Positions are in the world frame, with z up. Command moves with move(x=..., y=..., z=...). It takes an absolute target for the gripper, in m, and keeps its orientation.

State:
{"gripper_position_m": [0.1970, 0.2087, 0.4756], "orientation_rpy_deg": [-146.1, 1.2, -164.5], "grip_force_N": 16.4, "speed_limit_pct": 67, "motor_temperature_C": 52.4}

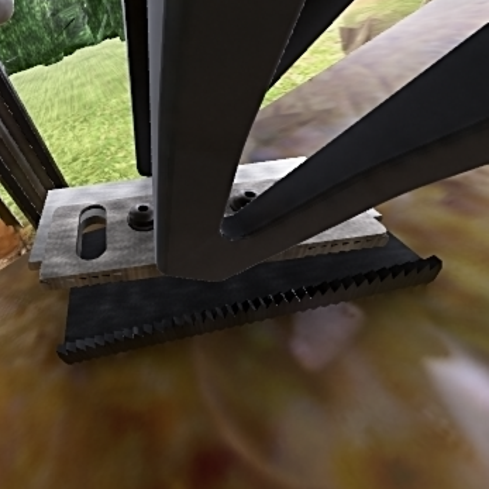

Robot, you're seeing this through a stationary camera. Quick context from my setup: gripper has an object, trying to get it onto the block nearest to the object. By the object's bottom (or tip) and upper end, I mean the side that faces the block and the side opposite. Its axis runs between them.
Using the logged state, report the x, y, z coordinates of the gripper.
[0.1970, 0.2087, 0.4756]
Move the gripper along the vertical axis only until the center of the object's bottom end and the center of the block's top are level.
move(x=0.1970, y=0.2087, z=0.4618)
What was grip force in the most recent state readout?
16.4 N
